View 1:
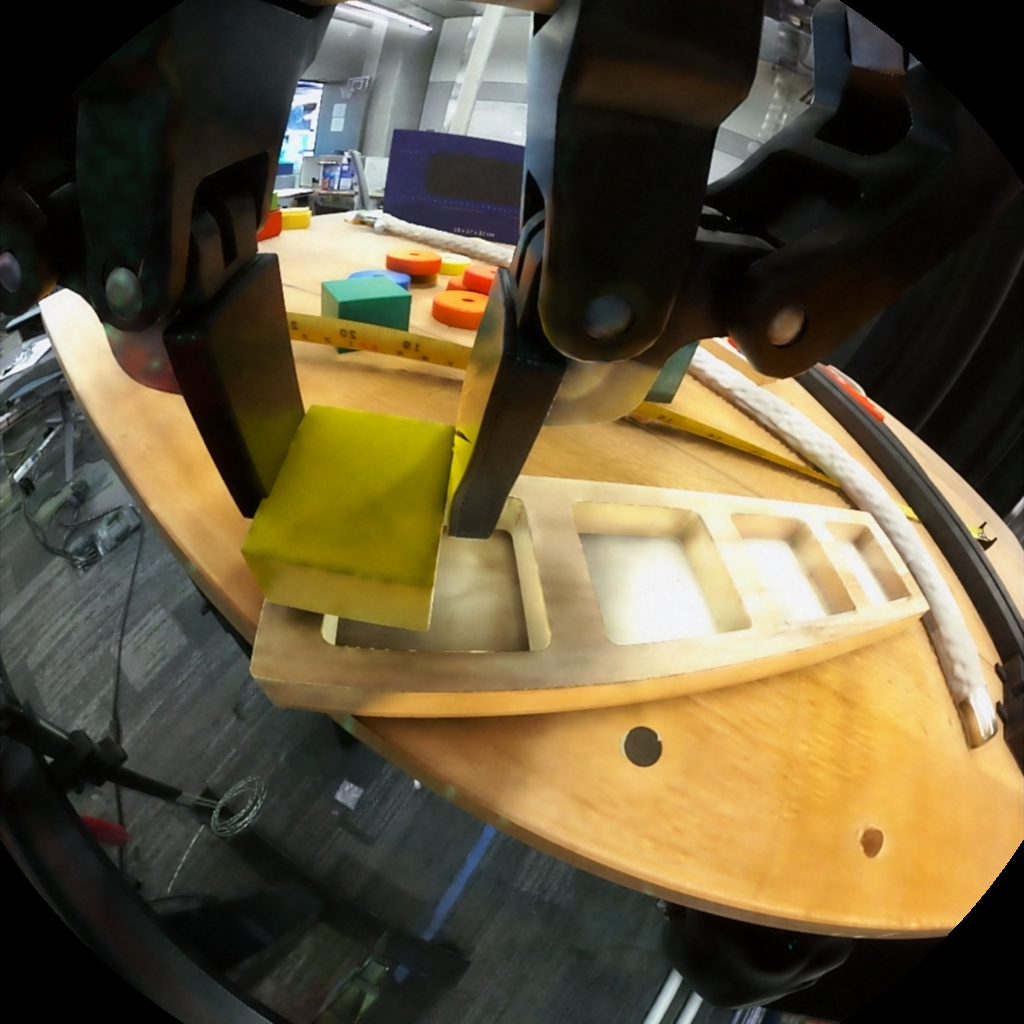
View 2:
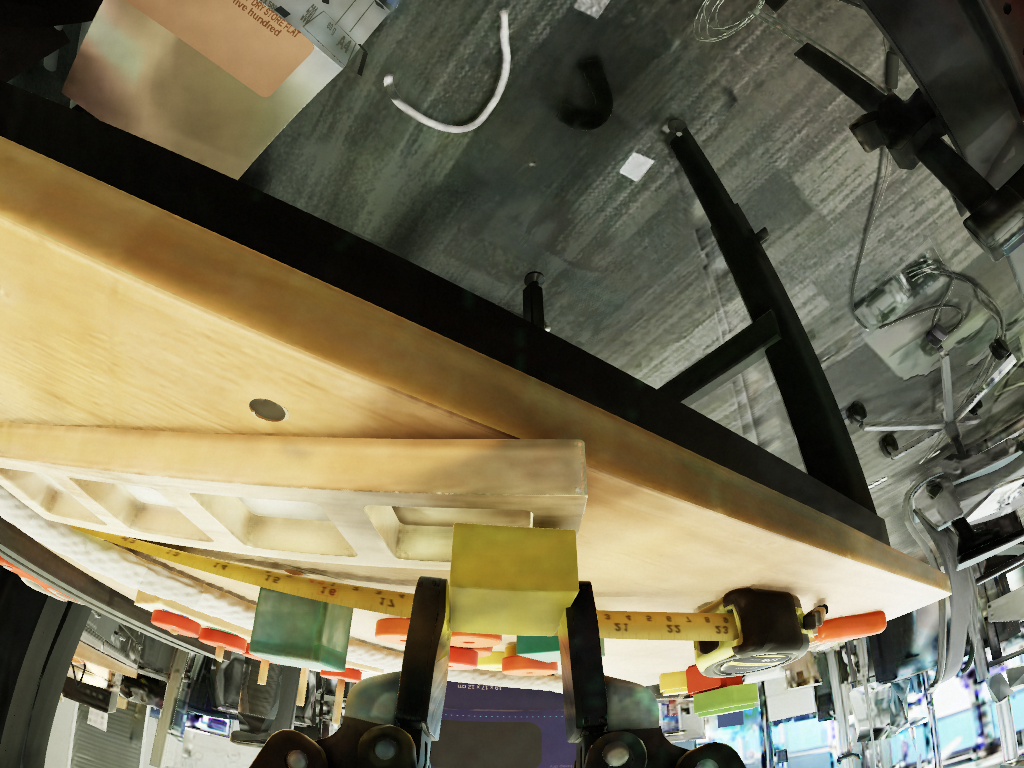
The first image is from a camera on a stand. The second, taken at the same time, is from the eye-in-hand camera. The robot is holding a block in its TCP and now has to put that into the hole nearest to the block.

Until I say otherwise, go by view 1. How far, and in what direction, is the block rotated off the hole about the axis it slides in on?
7 degrees clockwise
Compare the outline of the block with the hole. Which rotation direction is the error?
Clockwise
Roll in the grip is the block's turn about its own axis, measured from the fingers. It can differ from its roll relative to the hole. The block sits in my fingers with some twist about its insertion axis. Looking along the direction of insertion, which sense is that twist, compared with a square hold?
Clockwise
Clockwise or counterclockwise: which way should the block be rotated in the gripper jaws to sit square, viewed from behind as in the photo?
Counterclockwise
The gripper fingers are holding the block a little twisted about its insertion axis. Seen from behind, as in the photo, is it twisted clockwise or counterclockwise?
Clockwise
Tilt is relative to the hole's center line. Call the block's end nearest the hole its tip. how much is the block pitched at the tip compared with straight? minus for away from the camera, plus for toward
-7°
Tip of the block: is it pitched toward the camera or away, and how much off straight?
Away, 7°
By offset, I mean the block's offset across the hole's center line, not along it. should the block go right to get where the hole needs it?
yes
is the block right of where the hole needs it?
no
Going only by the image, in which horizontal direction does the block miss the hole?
Leftward
